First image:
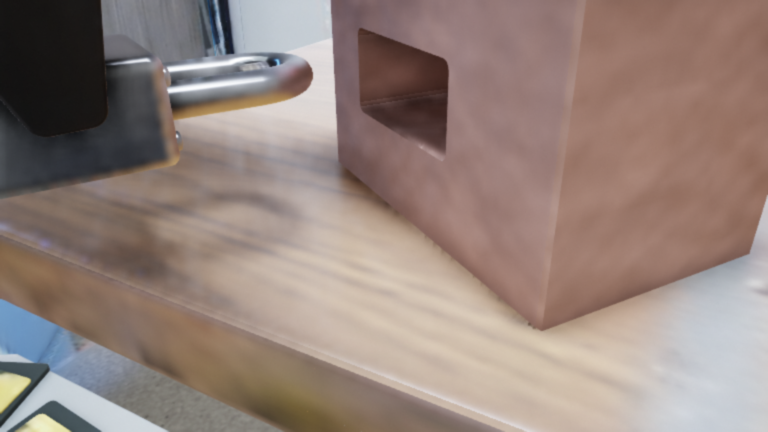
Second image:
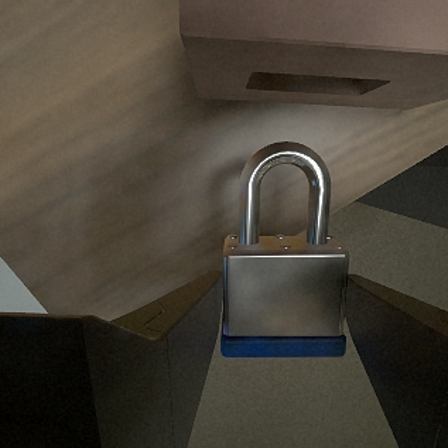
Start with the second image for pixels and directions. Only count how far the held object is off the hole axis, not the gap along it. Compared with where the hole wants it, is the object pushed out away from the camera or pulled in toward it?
Pulled in

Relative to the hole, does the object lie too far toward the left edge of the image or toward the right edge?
It lies too far toward the left edge.

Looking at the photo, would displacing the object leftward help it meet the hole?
No

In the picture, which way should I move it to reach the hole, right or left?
right

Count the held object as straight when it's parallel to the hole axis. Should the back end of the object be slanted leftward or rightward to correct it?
It should be slanted leftward.

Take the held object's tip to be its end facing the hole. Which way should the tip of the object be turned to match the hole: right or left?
Right

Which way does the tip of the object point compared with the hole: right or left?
Left
